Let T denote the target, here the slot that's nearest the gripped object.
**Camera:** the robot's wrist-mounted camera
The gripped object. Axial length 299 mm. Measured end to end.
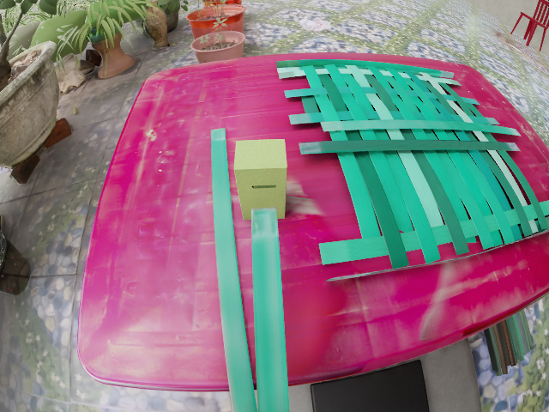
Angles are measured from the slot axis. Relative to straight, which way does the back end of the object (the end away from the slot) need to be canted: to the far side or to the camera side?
Camera side
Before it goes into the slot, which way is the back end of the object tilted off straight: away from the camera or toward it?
The back end is tilted 4° away from the camera.
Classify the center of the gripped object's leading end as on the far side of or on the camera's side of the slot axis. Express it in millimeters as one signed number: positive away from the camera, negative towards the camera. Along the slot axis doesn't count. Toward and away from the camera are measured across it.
-6.5
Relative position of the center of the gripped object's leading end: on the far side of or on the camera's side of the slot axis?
Camera's side
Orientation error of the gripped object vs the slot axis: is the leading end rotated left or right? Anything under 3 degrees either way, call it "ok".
ok
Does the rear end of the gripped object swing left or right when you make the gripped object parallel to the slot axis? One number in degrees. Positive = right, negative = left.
-1
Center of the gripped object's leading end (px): (263, 207)
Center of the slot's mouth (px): (264, 186)
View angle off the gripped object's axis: 60 degrees
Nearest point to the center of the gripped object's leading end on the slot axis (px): (264, 213)
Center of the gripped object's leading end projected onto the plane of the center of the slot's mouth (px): (263, 180)
